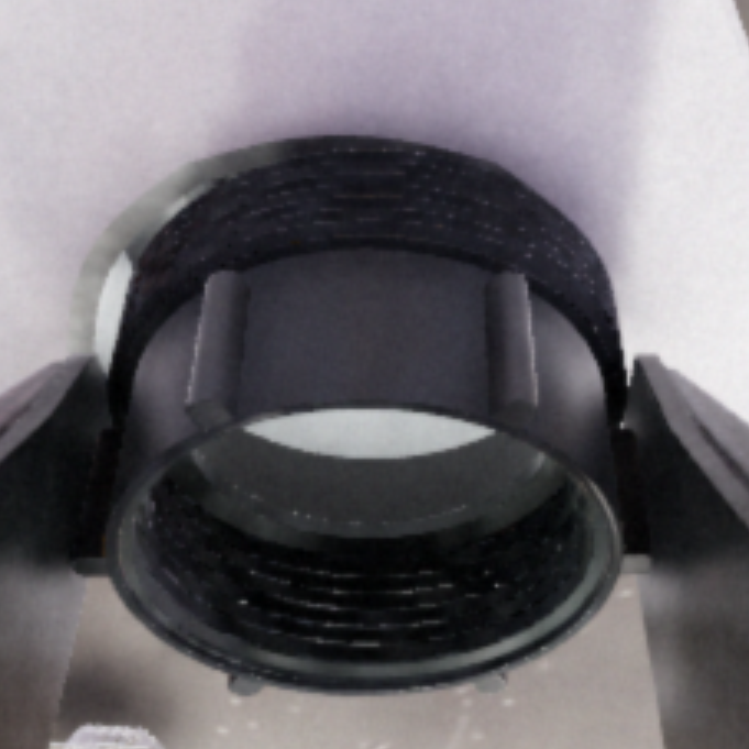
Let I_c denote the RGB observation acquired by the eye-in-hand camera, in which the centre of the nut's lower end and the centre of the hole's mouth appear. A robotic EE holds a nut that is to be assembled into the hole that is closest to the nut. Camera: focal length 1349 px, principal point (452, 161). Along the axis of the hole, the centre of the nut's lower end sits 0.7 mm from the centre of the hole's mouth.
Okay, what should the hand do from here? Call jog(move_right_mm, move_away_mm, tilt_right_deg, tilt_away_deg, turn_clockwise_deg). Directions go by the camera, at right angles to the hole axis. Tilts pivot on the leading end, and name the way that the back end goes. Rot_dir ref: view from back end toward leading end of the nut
jog(-3.4, 4.3, 1, -1, 0)
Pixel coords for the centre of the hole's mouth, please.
(346, 347)
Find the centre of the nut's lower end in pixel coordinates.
(375, 326)
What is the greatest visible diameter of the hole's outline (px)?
499
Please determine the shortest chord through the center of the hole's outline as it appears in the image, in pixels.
338
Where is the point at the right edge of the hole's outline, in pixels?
(593, 349)
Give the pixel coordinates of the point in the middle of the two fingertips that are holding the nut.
(370, 344)
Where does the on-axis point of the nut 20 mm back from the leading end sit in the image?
(371, 467)
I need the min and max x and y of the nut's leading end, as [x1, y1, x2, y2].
[133, 143, 615, 472]
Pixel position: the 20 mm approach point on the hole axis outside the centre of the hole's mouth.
(342, 485)
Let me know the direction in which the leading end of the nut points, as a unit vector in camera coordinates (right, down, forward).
[-0.02, -0.65, 0.76]
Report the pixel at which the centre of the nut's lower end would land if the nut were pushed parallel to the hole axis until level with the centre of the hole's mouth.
(375, 322)
